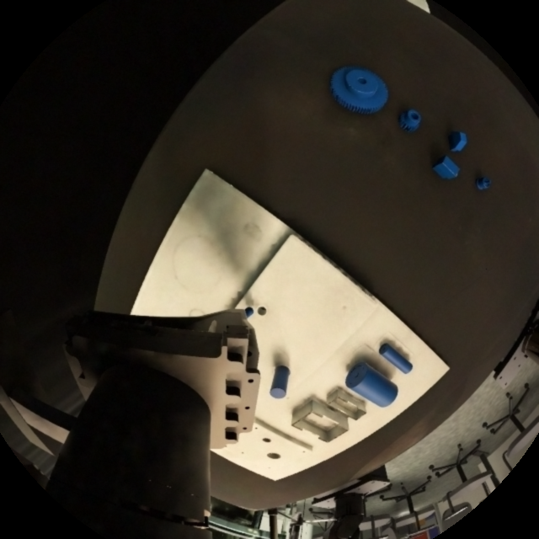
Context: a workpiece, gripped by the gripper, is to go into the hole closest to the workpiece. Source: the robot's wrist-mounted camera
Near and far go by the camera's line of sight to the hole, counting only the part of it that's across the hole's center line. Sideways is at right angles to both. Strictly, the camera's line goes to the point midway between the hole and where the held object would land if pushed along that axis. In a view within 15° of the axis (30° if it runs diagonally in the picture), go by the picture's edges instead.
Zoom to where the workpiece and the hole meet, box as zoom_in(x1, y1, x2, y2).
zoom_in(200, 260, 300, 360)
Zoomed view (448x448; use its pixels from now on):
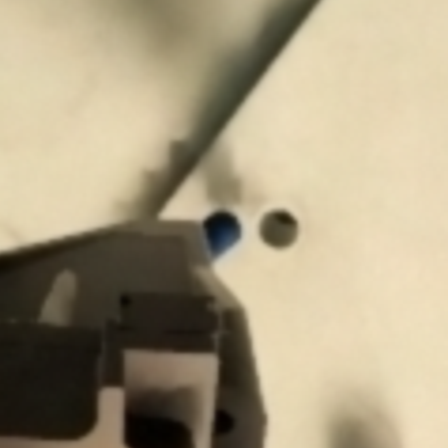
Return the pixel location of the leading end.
[224, 227]
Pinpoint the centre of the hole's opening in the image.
[278, 229]
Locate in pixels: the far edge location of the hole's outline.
[268, 245]
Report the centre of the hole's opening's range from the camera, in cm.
20.9 cm
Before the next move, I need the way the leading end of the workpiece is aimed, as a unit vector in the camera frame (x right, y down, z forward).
[0.32, -0.17, 0.93]
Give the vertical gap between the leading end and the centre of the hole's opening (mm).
6.7 mm
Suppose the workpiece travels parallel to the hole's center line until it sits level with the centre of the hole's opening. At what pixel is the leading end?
[232, 216]
